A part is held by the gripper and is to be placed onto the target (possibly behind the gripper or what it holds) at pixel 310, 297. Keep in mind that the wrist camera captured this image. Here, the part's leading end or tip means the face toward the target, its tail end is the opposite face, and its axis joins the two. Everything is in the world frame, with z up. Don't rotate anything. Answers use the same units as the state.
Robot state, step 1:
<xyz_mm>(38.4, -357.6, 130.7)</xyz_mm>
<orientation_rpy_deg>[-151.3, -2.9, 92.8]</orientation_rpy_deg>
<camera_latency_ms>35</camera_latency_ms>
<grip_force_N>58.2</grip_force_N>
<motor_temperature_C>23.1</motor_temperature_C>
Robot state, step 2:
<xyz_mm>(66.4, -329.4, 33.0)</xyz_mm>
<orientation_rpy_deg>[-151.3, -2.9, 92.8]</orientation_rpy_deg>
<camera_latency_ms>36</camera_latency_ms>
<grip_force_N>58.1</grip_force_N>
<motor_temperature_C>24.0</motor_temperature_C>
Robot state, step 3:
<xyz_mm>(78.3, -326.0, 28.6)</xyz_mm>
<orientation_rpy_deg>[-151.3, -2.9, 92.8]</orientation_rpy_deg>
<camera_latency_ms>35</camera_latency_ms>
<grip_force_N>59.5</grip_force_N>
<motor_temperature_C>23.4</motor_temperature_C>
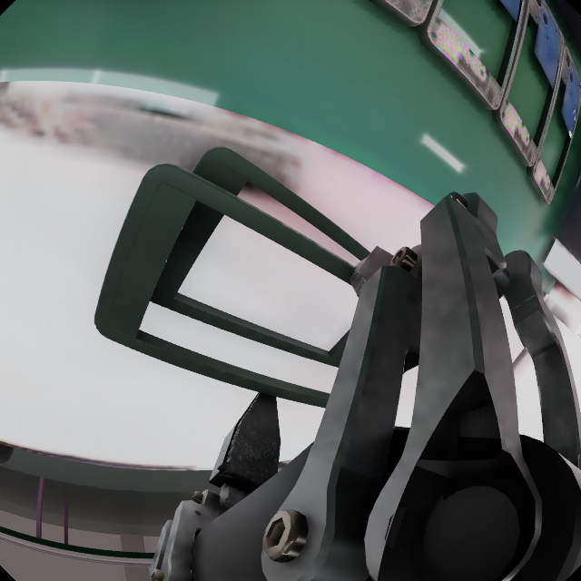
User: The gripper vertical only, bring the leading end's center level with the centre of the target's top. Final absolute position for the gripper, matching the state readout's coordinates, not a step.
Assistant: (78.3, -326.0, 9.0)
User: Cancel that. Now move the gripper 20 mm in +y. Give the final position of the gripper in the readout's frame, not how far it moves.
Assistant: (78.3, -306.0, 28.6)
